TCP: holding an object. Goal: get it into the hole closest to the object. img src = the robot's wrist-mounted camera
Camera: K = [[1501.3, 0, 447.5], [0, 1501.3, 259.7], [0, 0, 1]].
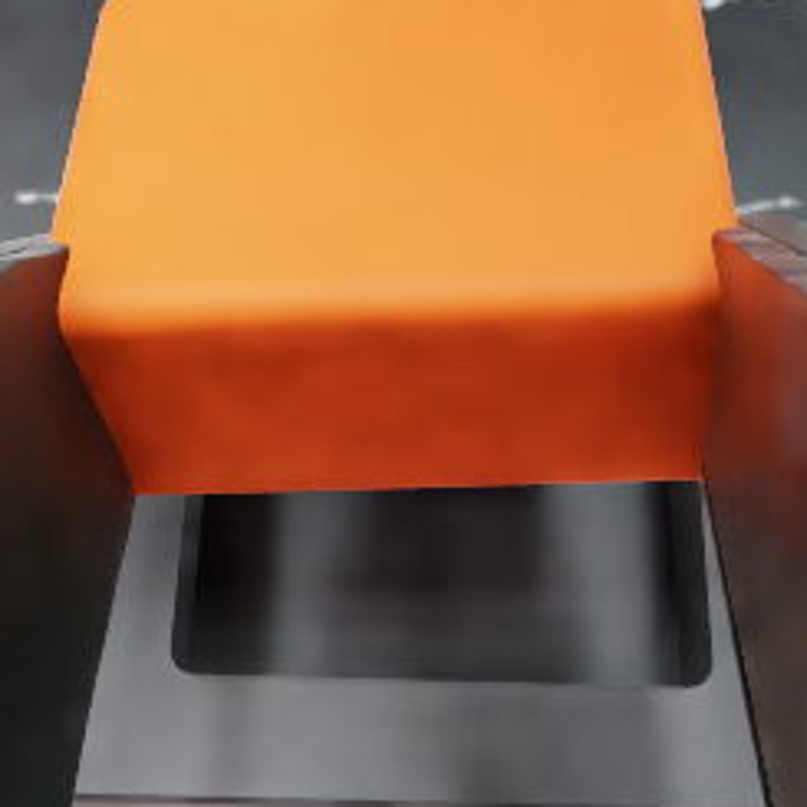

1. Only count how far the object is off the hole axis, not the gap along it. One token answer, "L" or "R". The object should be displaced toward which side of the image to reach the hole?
R

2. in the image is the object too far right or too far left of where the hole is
too far left

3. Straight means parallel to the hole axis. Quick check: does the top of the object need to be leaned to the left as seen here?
No.

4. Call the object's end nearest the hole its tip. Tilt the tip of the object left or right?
Left

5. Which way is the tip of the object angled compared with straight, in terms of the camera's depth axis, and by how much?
Toward the camera, 11°

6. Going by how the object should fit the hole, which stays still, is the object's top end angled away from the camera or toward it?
The top end is angled 11 degrees away from the camera.

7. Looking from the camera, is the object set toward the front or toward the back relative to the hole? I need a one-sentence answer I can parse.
It is set toward the back.
